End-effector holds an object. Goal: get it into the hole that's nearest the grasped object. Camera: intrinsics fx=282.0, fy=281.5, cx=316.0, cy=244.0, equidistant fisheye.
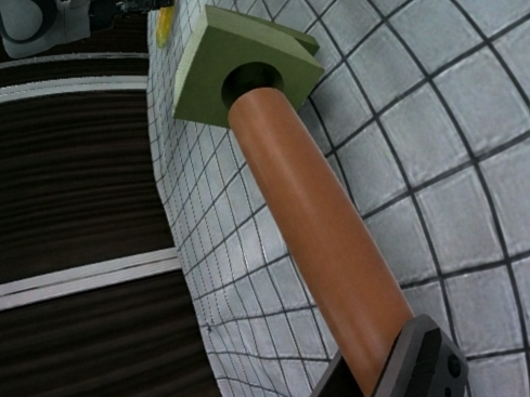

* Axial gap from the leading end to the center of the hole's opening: 17.5 mm
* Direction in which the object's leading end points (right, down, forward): [-0.45, -0.87, 0.22]
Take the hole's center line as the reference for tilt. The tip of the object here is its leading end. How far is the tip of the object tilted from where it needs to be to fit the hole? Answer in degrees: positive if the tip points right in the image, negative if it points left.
-5°
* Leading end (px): (256, 110)
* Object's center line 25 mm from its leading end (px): (280, 152)
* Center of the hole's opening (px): (252, 90)
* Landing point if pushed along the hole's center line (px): (249, 92)
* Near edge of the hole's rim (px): (242, 64)
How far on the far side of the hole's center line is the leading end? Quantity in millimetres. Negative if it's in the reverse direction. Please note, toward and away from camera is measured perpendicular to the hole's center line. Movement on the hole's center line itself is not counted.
0.3
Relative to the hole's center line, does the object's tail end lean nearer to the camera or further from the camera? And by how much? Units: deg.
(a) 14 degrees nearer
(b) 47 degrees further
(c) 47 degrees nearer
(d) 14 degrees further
d
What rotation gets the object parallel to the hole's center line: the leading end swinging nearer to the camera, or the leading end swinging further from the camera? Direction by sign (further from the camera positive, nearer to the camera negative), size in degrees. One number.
14
